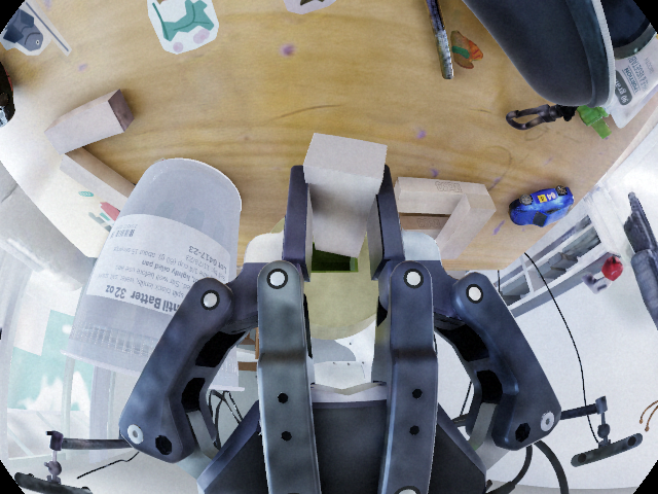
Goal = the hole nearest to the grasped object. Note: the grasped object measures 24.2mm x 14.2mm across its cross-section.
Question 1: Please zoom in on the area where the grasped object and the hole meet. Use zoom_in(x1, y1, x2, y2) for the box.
zoom_in(180, 130, 450, 400)
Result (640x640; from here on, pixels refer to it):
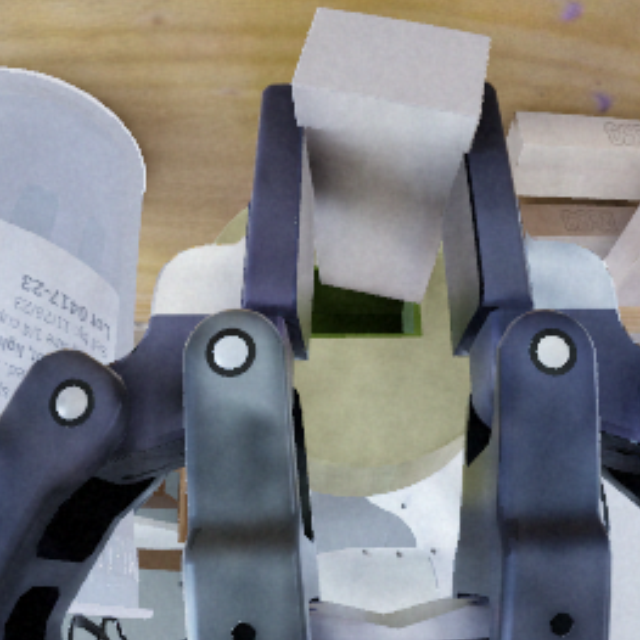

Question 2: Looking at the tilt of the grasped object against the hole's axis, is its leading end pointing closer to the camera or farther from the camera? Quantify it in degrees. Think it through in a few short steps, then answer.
If it were straight, the grasped object would be seen about 32° from end-on
It's seen about 21° from end-on
Its back end leans 32 - 21 = 11° closer to the camera, so its leading end points farther from the camera
Answer: 11° farther

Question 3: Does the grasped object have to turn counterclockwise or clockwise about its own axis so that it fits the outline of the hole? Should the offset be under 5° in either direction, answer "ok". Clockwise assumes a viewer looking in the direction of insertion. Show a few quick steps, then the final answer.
Across its leading end, its midline runs from (327, 256) to (427, 276)
Matched to the hole, that would run from (325, 267) to (427, 265)
So it's rolled about 13° clockwise
Answer: counterclockwise

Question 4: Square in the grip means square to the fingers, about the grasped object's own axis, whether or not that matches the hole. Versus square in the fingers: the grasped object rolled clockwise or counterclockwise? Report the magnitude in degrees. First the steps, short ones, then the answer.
Across its leading end, its midline runs from (327, 256) to (427, 276)
Square in the fingers, that would run from (325, 266) to (427, 265)
So it's rolled about 13° clockwise
Answer: 13° clockwise

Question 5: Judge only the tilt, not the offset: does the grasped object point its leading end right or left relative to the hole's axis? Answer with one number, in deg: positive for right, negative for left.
1

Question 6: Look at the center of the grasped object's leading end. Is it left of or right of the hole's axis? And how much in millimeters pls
4.1 mm right

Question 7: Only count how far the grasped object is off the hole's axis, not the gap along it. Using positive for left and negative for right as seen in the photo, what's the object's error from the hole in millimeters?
-4.1 mm

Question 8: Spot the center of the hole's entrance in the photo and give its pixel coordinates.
(357, 300)

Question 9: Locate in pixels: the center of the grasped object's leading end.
(377, 266)

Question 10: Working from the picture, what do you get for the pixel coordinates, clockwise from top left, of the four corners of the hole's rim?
(302, 269), (410, 269), (415, 332), (301, 333)

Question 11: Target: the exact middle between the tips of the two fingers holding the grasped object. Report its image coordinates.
(377, 121)

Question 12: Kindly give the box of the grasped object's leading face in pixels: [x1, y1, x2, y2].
[320, 229, 432, 304]

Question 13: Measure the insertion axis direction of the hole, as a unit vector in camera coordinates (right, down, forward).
[-0.02, 0.51, 0.86]

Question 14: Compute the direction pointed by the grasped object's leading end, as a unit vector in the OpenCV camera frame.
[0.00, 0.34, 0.94]

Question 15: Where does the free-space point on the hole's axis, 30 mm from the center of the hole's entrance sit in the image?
(361, 235)

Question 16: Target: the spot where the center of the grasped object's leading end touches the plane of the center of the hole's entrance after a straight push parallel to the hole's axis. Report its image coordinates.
(373, 301)

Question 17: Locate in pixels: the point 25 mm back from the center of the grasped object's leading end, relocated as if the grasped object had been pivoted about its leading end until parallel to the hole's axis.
(383, 201)
